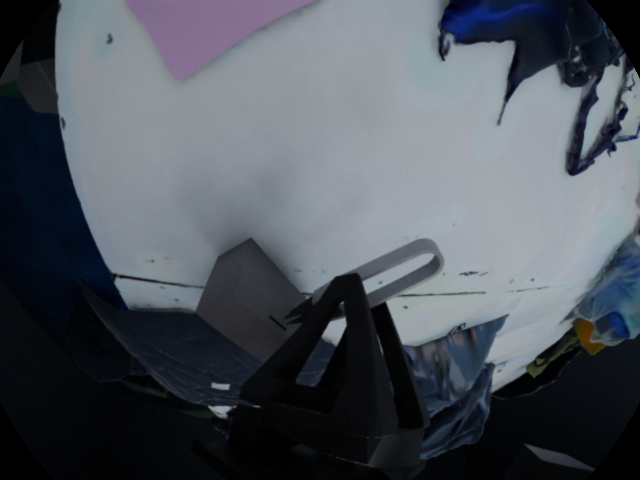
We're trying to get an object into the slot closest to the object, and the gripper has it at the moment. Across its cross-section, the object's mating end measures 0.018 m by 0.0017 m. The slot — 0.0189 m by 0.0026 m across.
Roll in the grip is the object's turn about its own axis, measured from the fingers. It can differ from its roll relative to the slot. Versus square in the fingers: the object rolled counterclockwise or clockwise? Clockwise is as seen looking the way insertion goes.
Clockwise

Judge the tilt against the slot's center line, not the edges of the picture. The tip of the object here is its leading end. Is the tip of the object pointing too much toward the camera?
No

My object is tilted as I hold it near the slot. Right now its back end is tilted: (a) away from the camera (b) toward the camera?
b

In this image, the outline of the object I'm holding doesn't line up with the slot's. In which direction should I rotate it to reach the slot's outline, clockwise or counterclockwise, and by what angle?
Counterclockwise, 11°.

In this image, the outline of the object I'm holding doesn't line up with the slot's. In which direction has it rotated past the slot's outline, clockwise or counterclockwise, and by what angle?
Clockwise, 11°.

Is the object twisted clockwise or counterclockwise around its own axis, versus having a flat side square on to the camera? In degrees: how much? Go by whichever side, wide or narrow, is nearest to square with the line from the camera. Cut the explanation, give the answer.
Counterclockwise, 35°

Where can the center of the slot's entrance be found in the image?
(277, 323)

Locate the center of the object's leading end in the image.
(283, 321)

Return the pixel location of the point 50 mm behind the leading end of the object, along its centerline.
(348, 295)

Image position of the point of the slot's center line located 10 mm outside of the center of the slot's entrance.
(290, 318)

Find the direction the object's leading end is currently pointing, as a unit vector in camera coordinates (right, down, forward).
[-0.81, 0.45, 0.38]

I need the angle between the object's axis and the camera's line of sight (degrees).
52°

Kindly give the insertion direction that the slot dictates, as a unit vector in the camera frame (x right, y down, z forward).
[-0.87, 0.43, 0.25]

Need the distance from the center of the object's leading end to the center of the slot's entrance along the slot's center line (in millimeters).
4.9 mm

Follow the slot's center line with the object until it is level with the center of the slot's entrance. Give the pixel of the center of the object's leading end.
(278, 324)

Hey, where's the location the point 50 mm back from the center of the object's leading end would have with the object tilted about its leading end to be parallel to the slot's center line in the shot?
(352, 294)

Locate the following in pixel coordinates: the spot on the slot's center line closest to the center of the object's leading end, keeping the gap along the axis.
(283, 321)

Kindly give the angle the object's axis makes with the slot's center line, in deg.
9°
